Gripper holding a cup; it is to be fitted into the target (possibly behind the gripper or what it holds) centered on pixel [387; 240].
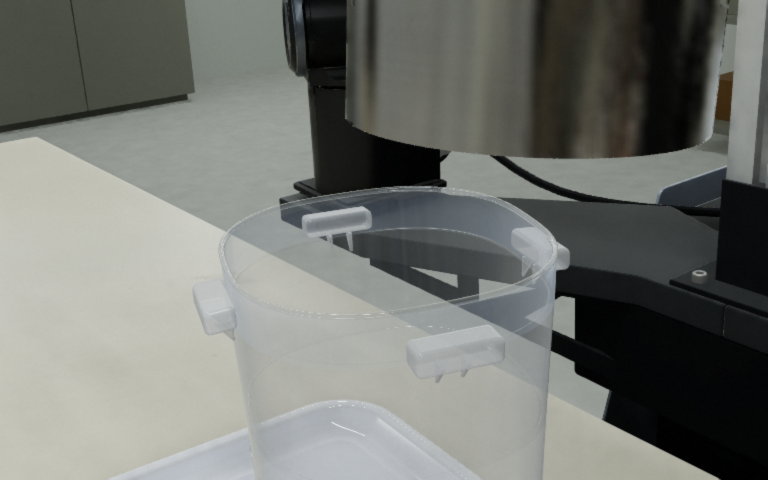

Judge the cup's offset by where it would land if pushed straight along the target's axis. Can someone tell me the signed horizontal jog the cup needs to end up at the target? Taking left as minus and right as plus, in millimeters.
-29 mm
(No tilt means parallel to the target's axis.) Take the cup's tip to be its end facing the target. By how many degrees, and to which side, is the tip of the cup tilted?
3° to the left
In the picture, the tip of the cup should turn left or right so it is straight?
right
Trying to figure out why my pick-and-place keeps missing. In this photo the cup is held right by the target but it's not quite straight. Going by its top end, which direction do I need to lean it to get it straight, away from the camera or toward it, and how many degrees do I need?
Toward the camera, 3°
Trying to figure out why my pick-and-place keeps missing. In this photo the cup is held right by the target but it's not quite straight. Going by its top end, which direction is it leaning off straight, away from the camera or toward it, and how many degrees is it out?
Away from the camera, 3°
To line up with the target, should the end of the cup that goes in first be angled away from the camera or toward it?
away
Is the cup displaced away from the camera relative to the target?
No
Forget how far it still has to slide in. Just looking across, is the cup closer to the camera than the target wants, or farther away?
closer
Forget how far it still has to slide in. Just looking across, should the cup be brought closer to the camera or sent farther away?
farther away
